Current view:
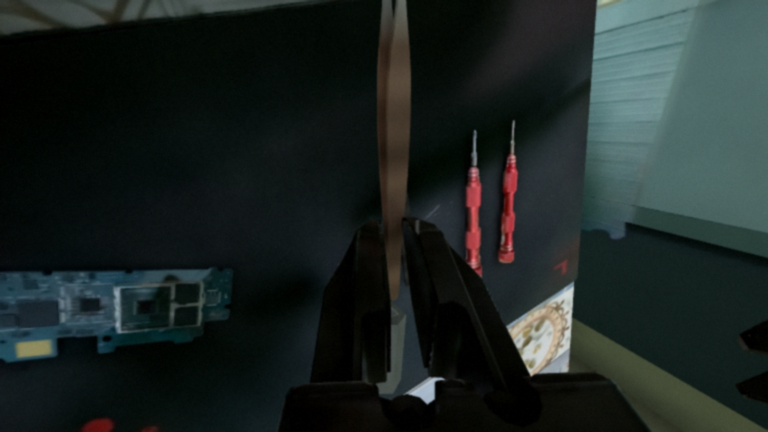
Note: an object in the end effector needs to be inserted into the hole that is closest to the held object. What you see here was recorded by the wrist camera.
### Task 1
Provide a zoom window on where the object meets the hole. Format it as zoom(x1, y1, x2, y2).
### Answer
zoom(310, 220, 450, 360)
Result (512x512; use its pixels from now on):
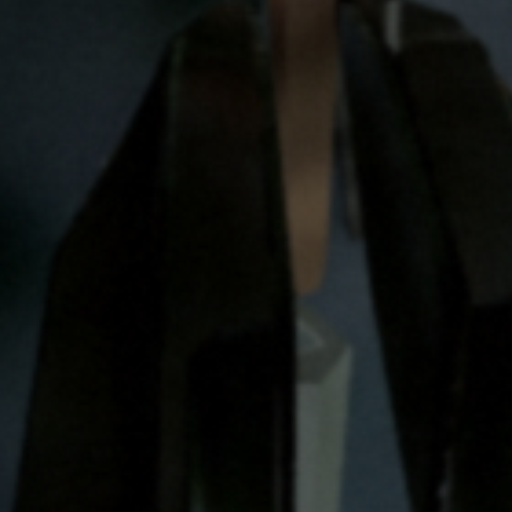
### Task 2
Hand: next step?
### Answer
Swing the object's tail end 3° right and 12° away from the camera, pivoting on its leading end. Move the object 3 mm left and 3 mm away from the camera. Then push it straight in.
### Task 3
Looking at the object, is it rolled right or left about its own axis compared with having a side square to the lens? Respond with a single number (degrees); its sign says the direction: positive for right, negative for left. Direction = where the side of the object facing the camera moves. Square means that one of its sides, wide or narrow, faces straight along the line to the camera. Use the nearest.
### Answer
34
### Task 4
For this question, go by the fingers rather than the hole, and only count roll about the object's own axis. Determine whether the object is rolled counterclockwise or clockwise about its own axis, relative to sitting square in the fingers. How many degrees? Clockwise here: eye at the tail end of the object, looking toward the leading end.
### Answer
29° counterclockwise
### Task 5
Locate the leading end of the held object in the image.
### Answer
(304, 286)
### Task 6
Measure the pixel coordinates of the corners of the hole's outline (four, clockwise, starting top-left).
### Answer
(241, 342), (297, 322), (319, 344), (262, 364)
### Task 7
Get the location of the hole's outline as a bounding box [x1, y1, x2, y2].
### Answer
[241, 322, 319, 364]
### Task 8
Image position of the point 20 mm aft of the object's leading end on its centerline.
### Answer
(304, 161)
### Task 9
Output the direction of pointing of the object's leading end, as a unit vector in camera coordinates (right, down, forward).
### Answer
[0.02, 0.89, 0.46]
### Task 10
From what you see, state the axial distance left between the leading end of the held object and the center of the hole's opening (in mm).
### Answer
11
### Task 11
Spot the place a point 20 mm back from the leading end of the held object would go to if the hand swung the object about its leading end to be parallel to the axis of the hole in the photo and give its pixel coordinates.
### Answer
(314, 144)
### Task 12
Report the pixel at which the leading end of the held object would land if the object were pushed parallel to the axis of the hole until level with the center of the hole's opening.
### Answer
(299, 357)
